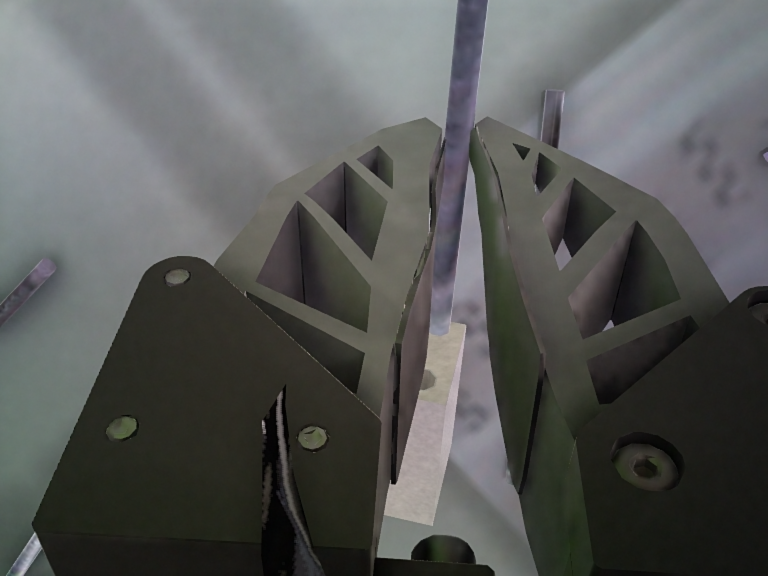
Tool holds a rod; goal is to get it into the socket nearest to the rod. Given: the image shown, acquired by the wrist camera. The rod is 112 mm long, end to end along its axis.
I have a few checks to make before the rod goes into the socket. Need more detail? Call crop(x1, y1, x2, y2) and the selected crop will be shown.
crop(310, 180, 570, 440)
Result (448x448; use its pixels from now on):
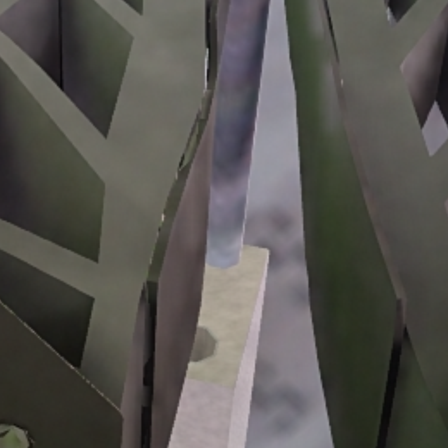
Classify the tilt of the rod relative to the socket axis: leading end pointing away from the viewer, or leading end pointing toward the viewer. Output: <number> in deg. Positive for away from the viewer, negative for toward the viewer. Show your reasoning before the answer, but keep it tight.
If it were straight, the rod would be seen about 47° from end-on
It's seen about 50° from end-on
Its tail end leans 50 - 47 = 3° away from the viewer, so its leading end points toward the viewer
So: -3
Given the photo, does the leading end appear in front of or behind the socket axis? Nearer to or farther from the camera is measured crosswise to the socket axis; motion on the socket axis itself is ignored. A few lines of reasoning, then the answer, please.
Leading end at (220, 255), socket at (191, 343)
Gap along the axis ≈ 18.0 mm
Pushed straight in, it lands at (210, 361)
Its miss has a component of 15.9 px toward the viewer
Scale that way ≈ 5.95 px/mm
Offset = 15.9 / 5.95 = 2.7 mm
So: In front
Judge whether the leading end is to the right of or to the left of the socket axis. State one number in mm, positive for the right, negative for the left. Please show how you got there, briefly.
Leading end at (220, 255), socket at (191, 343)
Gap along the axis ≈ 18.0 mm
Pushed straight in, it lands at (210, 361)
Its miss has a component of 20.7 px to the right
Scale that way ≈ 8.09 px/mm
Offset = 20.7 / 8.09 = 2.6 mm
So: 2.6
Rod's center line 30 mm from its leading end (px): (244, 31)
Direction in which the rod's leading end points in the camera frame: [-0.04, 0.79, 0.61]
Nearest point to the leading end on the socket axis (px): (200, 237)
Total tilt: 3°
